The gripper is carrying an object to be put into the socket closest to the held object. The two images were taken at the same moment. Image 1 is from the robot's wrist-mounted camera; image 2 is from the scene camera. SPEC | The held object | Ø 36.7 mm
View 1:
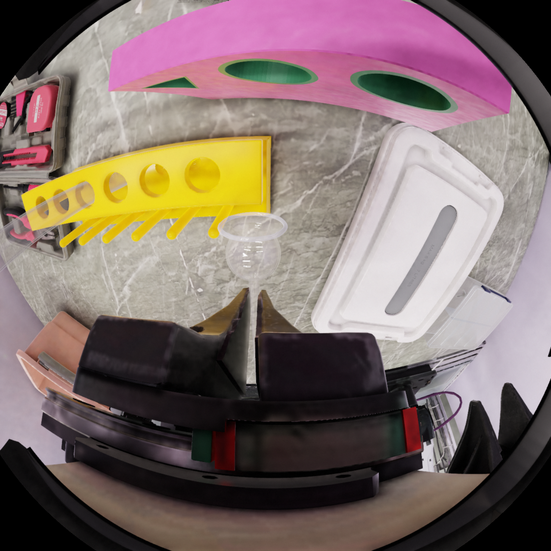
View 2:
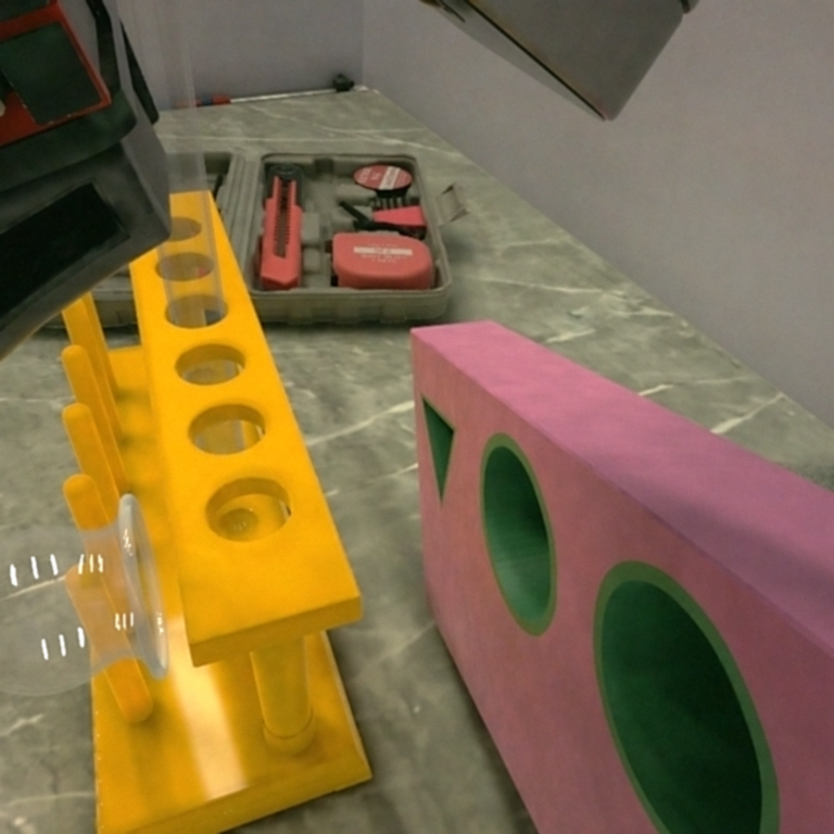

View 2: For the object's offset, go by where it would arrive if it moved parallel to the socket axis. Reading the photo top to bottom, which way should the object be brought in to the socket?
Toward the bottom

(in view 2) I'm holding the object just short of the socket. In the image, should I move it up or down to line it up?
down

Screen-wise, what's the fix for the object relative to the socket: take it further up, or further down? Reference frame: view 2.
Take it further down on the screen.

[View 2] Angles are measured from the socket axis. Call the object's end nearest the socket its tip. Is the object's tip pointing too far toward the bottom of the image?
No

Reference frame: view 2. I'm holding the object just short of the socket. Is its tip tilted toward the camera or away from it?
Away from the camera.

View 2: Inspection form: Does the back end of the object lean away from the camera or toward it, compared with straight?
The back end leans 3° toward the camera.

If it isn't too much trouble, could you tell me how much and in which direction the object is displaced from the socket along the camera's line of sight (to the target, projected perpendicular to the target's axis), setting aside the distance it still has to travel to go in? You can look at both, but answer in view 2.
5 mm toward the camera

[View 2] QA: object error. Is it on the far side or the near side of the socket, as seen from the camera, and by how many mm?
Near side, 5 mm
